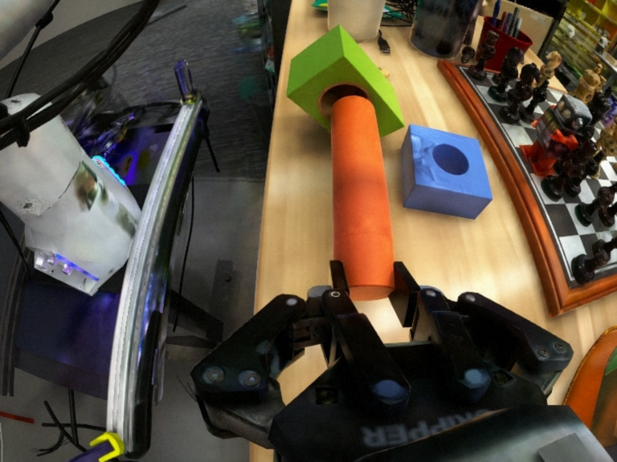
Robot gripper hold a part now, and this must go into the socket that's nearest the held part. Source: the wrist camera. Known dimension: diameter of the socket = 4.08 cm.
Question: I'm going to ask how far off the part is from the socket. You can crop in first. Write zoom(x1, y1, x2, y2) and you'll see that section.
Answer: zoom(180, 10, 430, 260)
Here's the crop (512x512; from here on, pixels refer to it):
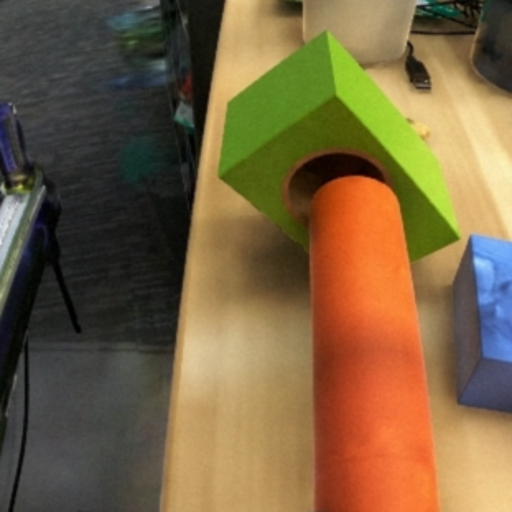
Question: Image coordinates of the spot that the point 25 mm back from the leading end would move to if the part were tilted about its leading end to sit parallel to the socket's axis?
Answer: (359, 251)
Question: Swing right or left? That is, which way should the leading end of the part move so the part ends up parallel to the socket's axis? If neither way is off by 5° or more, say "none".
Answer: none
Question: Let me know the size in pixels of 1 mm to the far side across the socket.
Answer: 1.9
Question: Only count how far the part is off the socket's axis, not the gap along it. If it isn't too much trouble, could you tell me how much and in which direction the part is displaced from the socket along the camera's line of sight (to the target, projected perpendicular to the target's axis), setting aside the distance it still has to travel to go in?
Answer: 5.1 mm away from the camera
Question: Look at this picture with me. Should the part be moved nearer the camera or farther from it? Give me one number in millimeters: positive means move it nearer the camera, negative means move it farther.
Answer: +5.1 mm
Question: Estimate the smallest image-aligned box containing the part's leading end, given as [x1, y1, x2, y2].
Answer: [308, 175, 398, 242]
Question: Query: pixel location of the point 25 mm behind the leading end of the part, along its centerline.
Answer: (358, 252)
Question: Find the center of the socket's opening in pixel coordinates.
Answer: (337, 193)
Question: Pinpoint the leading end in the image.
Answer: (354, 210)
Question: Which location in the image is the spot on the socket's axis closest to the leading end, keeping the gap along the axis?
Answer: (338, 202)
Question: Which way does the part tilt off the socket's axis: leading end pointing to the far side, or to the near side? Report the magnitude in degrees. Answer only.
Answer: 1° to the near side
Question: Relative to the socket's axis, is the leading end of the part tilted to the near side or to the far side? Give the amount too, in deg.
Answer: 1° to the near side
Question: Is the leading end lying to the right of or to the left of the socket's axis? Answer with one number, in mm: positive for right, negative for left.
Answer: 5.7
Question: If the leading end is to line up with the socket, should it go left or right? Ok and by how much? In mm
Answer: 5.7 mm left
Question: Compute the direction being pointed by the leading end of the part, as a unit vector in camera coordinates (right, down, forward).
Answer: [0.03, -0.90, 0.44]
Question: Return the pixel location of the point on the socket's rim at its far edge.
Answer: (342, 229)
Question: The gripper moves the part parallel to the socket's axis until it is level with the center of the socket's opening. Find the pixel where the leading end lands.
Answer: (352, 201)
